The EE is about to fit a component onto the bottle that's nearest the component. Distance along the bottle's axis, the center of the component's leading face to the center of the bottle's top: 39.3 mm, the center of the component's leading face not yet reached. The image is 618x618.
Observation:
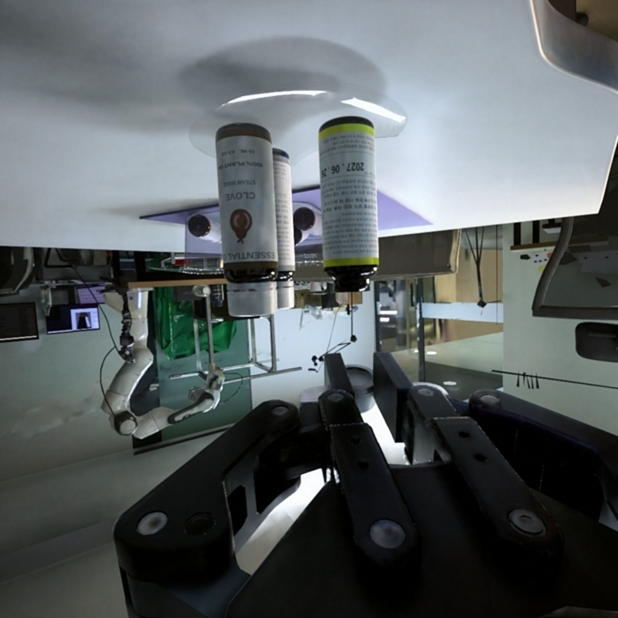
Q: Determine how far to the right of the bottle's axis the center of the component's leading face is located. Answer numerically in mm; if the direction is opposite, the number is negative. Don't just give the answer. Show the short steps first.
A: Leading end at (354, 375), bottle at (351, 291)
Gap along the axis ≈ 39.3 mm
Pushed straight on, it lands at (351, 290)
Its miss has a component of 0.4 px to the left
Scale that way ≈ 2.26 px/mm
Offset = 0.4 / 2.26 = 0.2 mm
So: -0.2
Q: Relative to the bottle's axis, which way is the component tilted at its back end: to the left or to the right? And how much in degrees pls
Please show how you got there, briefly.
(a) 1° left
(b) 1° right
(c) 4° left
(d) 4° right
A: Leading end at (354, 375)
10 mm back along its center line: (353, 394)
If it were straight, that would be at (355, 396)
The difference has a component of 1.4 px to the left
At about 2.15 px/mm, that's 1.4 / 2.15 = 0.7 mm
Its back end leans asin(0.7 / 10) = 4° that way, so its leading end points to the right
So: c
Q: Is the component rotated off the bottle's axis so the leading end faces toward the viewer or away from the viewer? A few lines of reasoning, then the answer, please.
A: Leading end at (354, 375)
10 mm back along its center line: (353, 394)
If it were straight, that would be at (355, 396)
The difference has a component of 1.9 px away from the viewer
At about 0.66 px/mm, that's 1.9 / 0.66 = 2.9 mm
Its back end leans asin(2.9 / 10) = 17° that way, so its leading end points toward the viewer
So: toward
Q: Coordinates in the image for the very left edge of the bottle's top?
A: (333, 292)
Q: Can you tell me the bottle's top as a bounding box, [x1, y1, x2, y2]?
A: [333, 290, 370, 292]
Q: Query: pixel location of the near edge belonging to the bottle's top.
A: (351, 292)
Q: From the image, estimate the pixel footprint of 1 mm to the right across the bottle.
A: 2.3
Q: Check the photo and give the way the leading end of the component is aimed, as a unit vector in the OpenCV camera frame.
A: [-0.01, -0.93, -0.37]
